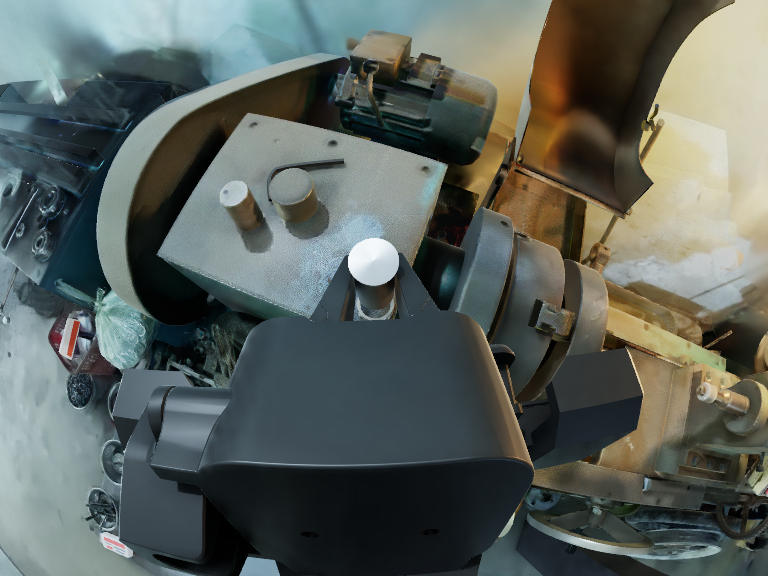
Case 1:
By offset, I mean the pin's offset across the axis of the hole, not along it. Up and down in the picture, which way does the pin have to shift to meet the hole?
Up
